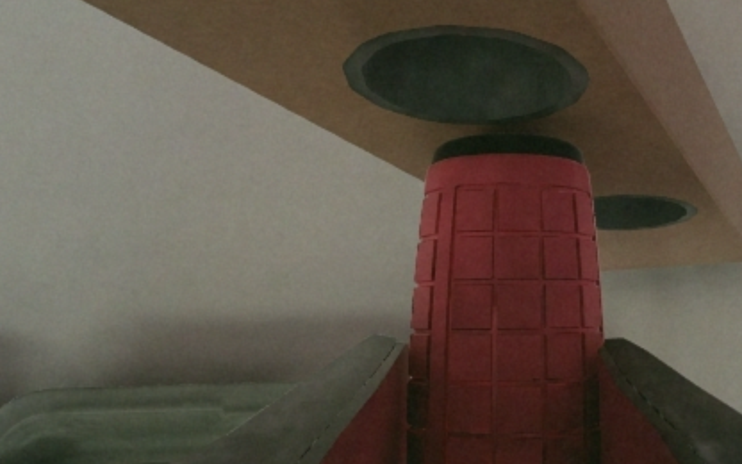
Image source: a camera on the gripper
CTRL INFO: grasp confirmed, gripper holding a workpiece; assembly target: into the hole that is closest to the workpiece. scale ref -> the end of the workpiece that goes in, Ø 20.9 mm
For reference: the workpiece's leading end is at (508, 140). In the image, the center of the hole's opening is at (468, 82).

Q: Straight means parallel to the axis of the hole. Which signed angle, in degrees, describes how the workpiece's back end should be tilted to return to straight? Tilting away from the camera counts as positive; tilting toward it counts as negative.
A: -7°
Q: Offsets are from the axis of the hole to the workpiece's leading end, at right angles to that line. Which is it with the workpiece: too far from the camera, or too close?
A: Too far from the camera, 10 mm.
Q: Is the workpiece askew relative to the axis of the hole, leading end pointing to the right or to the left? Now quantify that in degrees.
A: Left, 1 degree
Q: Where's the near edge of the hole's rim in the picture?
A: (466, 34)
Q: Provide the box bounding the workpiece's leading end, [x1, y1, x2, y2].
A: [435, 123, 580, 154]
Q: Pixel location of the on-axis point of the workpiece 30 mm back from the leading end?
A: (507, 402)
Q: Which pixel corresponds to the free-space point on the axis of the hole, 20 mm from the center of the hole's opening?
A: (460, 266)
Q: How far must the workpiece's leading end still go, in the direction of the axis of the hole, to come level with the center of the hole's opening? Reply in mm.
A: 3 mm
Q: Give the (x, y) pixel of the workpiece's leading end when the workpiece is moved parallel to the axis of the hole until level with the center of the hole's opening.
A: (508, 117)
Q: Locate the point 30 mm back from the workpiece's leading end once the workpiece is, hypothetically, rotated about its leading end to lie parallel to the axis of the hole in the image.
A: (503, 404)
